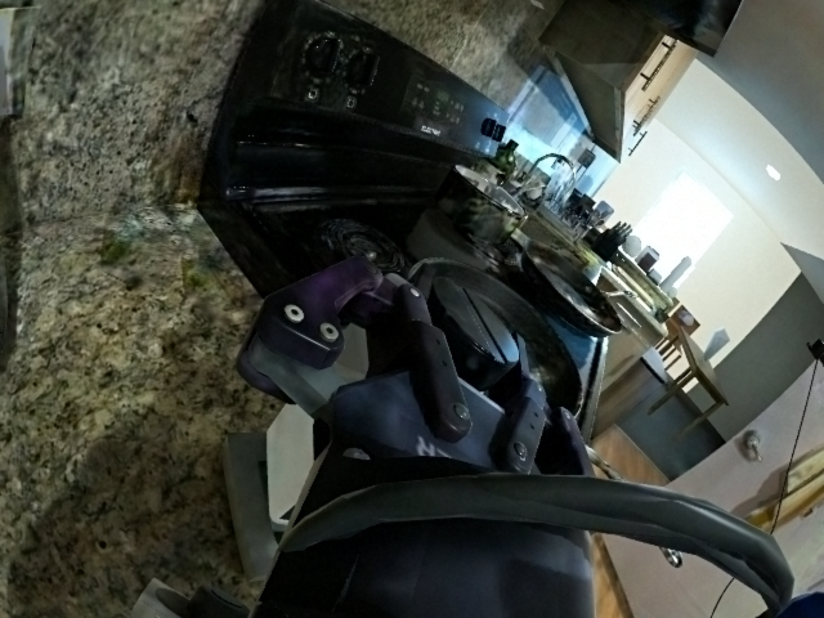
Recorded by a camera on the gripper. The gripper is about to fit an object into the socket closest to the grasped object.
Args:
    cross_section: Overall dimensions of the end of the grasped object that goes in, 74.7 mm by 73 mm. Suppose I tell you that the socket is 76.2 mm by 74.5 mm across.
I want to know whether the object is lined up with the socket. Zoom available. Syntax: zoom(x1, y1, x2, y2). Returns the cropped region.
zoom(190, 278, 530, 618)
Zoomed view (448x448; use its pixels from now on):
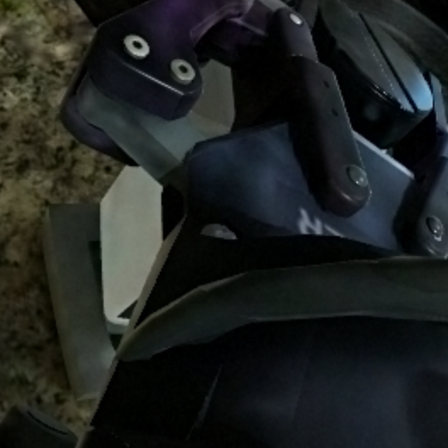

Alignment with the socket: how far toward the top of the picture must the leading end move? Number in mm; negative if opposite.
-2.1

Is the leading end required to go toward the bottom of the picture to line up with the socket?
yes

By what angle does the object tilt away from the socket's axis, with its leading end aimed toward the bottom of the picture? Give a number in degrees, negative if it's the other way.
7

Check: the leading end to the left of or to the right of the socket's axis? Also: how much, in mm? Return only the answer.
left, 3.7 mm

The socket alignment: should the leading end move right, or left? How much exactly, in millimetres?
right, 3.7 mm

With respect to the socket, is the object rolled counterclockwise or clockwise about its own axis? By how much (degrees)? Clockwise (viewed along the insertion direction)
clockwise, 11°

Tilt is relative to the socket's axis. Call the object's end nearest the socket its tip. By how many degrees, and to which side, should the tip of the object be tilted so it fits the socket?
8° to the right

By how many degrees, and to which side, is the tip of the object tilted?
8° to the left

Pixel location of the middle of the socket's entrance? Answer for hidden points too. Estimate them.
(160, 281)

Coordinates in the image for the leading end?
(162, 267)

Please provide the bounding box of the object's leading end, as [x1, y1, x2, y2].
[99, 198, 229, 332]

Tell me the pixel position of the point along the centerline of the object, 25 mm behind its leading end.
(183, 248)

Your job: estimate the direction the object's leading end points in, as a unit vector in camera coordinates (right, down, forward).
[-0.61, 0.70, 0.39]

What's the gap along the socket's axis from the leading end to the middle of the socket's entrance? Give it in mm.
15.0 mm

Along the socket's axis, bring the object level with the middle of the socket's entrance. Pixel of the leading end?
(154, 276)
